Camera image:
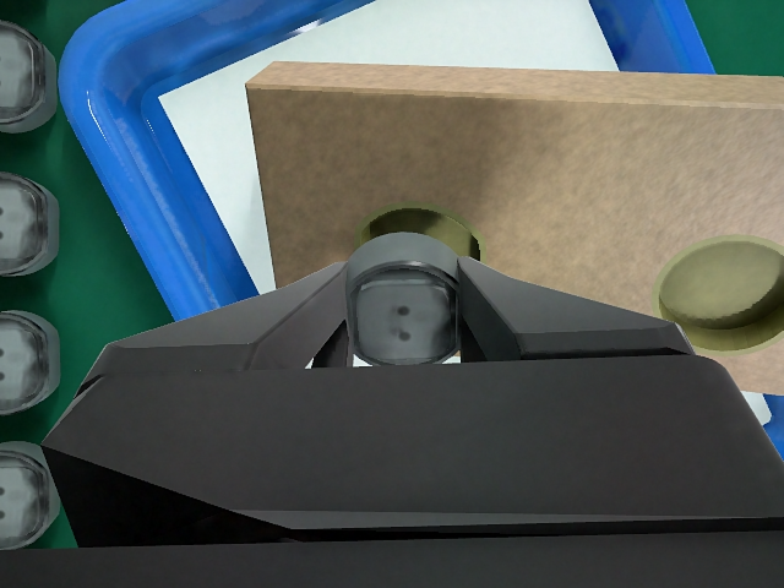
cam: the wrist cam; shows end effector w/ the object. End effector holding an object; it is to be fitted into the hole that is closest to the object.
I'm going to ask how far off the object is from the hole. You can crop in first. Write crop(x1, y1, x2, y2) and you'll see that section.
crop(300, 130, 600, 430)
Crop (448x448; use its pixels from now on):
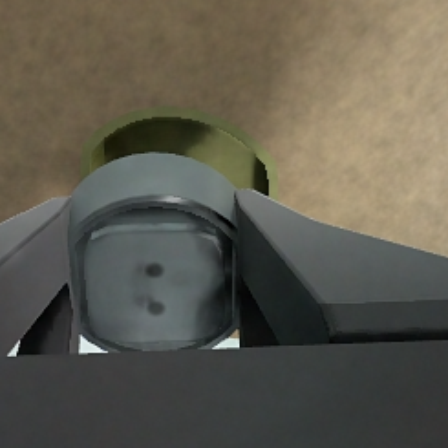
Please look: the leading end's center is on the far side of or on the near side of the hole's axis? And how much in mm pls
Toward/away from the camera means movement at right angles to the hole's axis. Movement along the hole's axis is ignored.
5 mm to the near side
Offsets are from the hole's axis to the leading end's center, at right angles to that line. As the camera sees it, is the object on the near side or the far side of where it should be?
the near side
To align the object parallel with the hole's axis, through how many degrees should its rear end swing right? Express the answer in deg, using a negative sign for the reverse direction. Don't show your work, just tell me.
-12
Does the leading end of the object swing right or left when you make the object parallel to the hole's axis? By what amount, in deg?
12° right
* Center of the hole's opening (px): (178, 208)
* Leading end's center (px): (155, 233)
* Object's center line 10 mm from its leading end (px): (155, 273)
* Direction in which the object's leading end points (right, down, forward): [0.02, -0.56, 0.83]
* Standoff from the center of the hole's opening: 15 mm
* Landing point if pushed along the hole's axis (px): (177, 181)
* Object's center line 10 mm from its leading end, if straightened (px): (139, 271)
